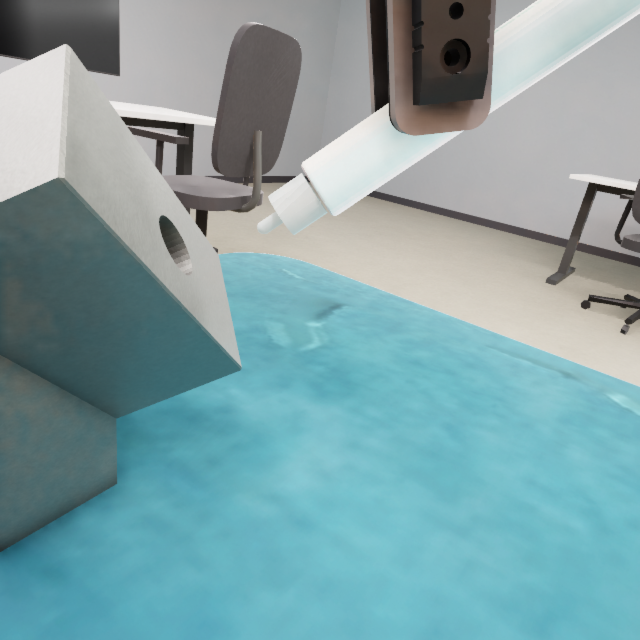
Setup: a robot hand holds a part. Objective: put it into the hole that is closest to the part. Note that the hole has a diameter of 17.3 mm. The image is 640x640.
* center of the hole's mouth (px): (176, 245)
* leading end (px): (258, 231)
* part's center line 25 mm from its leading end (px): (336, 178)
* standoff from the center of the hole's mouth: 21.9 mm
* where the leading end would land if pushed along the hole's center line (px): (184, 261)

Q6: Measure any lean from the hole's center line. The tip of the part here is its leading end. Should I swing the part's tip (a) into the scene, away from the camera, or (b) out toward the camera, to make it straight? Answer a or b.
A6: b

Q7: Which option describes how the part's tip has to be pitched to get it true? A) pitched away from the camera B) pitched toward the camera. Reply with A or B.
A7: B
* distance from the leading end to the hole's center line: 4.7 mm
